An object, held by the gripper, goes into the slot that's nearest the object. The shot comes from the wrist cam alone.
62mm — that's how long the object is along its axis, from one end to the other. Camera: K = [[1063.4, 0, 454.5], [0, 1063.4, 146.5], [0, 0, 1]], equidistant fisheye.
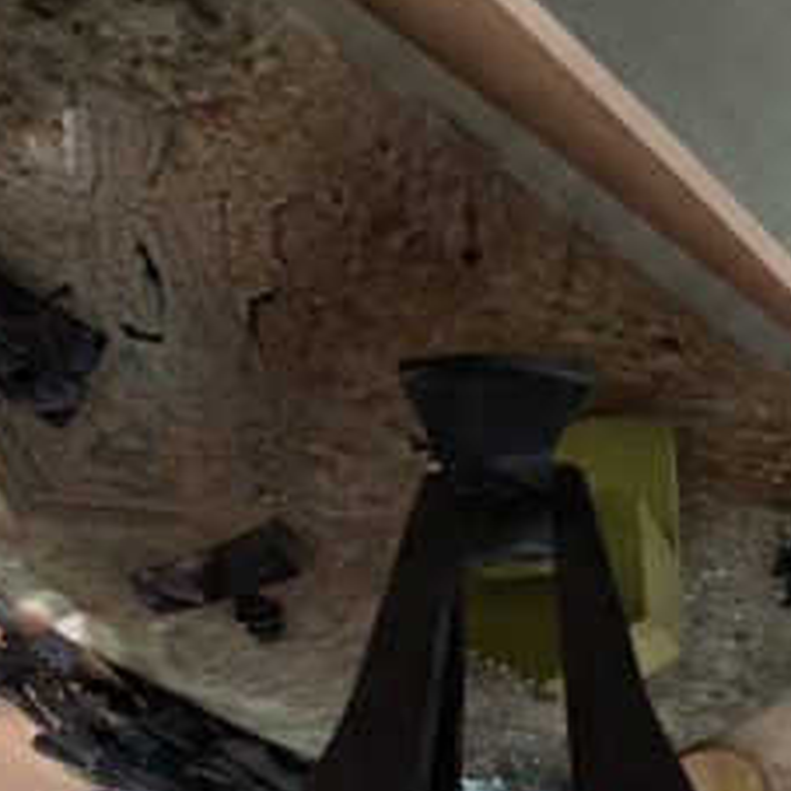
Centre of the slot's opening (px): (538, 567)
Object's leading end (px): (529, 559)
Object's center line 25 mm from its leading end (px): (518, 498)
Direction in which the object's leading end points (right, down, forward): [0.11, 0.64, 0.76]
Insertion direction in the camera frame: [0.31, 0.55, 0.78]
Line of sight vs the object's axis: 18°
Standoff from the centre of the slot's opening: 5.7 mm
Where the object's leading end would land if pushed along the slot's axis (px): (538, 566)
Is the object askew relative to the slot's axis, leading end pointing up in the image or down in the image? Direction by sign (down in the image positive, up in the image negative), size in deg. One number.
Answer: 5
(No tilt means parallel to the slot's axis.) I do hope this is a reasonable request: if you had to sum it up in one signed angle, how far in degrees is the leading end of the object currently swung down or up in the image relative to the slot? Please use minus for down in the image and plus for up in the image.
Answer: -5°
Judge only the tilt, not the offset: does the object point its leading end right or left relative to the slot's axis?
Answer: Left
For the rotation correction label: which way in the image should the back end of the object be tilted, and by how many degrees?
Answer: Left, 11°
